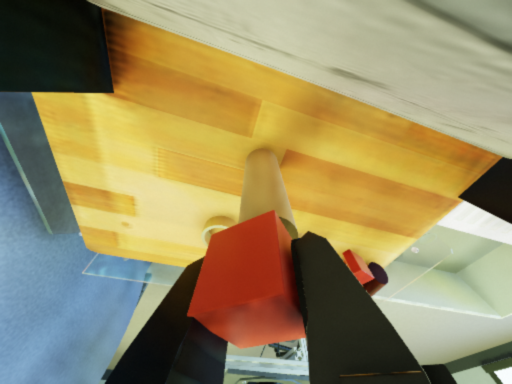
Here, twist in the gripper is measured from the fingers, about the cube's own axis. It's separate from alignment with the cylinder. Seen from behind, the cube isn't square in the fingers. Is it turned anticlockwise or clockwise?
anticlockwise
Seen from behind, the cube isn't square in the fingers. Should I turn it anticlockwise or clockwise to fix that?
clockwise
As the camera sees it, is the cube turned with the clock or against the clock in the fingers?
against
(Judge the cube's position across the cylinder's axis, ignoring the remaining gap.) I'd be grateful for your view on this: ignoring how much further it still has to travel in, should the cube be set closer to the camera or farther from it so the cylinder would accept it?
farther
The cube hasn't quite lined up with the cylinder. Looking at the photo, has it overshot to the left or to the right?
It has overshot to the left.
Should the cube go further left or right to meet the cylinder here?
right
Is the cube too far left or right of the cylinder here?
left
